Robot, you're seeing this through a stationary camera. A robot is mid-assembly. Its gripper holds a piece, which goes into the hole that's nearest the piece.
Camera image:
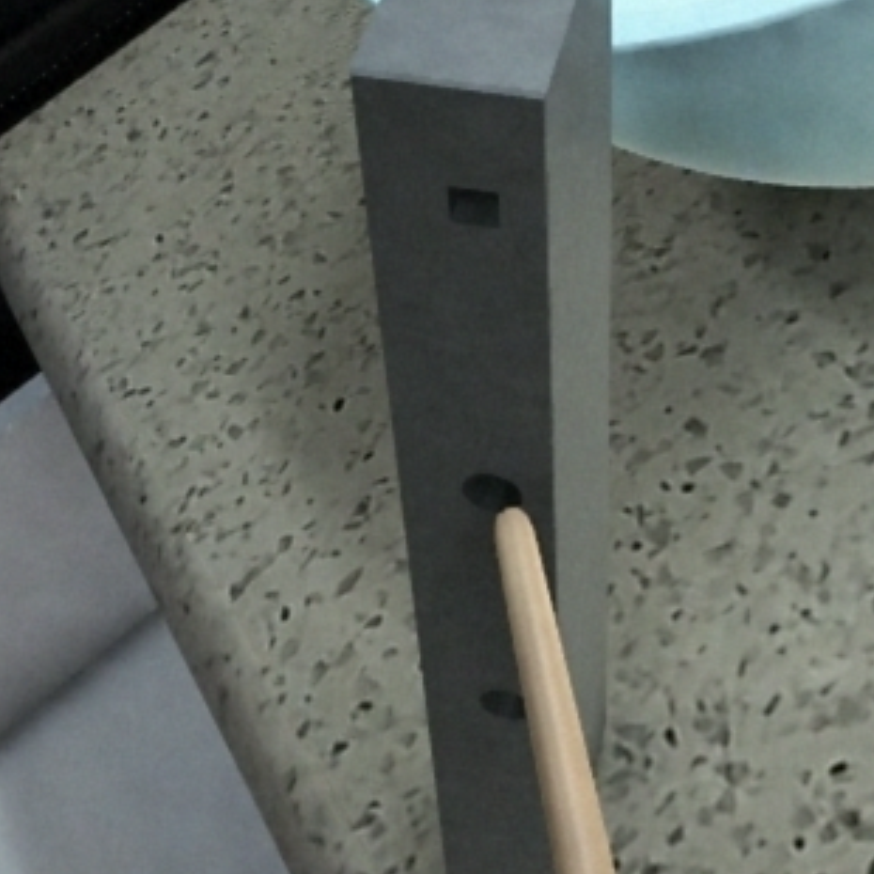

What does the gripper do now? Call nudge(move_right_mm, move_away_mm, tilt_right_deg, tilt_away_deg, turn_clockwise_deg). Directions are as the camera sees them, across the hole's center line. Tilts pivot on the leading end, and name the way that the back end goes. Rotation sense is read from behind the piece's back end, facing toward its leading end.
nudge(-2.1, 4.7, -24, -2, 0)
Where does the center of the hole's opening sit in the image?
[492, 493]
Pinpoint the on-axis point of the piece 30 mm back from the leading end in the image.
[573, 819]
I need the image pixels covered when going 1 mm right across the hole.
10.2
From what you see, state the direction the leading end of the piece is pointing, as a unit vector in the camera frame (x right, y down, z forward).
[-0.27, -0.74, 0.61]
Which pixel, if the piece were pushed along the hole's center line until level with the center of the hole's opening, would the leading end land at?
[520, 471]
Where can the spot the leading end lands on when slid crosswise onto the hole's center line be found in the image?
[481, 533]
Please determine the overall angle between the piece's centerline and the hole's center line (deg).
24°
